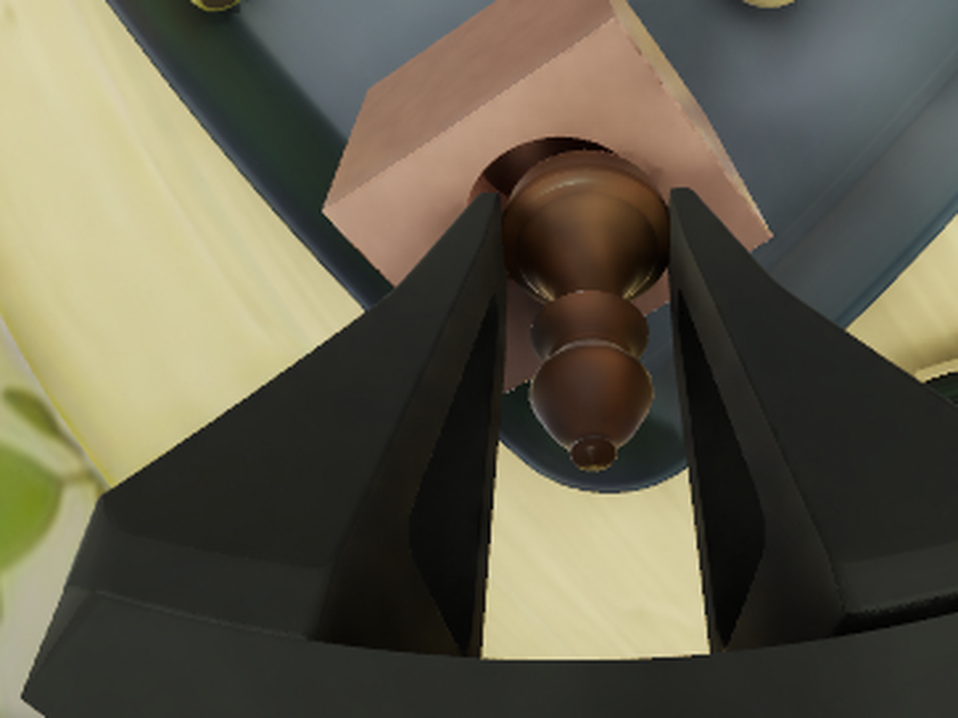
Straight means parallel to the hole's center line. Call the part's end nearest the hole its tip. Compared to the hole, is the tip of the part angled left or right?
Right.

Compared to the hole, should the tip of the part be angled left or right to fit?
Left.

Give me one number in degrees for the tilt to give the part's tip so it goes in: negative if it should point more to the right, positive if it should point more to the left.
+4.5°

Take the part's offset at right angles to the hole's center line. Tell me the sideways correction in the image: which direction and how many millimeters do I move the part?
Left, 4.3 mm

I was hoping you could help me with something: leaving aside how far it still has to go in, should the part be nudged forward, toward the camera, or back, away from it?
back

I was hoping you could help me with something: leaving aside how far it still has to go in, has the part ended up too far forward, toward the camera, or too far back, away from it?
forward
